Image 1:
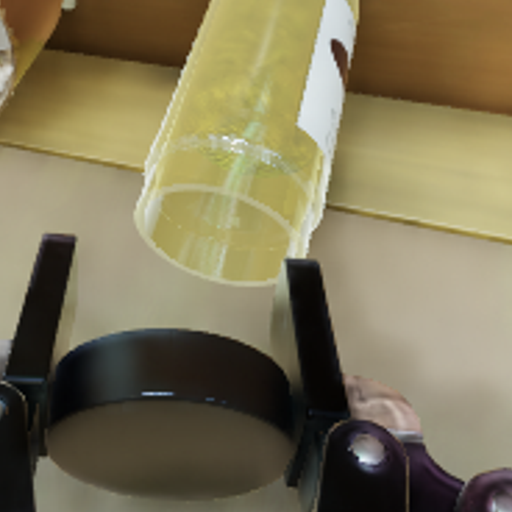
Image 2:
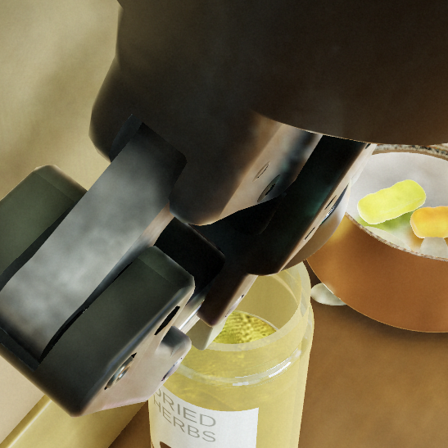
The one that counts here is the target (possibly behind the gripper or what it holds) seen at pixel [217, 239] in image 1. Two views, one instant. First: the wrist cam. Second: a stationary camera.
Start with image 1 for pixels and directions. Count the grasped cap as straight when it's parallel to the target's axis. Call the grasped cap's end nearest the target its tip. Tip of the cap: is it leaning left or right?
Left.
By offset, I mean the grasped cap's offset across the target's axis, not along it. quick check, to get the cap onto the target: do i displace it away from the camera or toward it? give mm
away from the camera, 2.7 mm
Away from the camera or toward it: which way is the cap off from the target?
toward
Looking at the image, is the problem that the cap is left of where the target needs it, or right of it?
It's left of it.
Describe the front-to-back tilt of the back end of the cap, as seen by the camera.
Leaning toward the camera
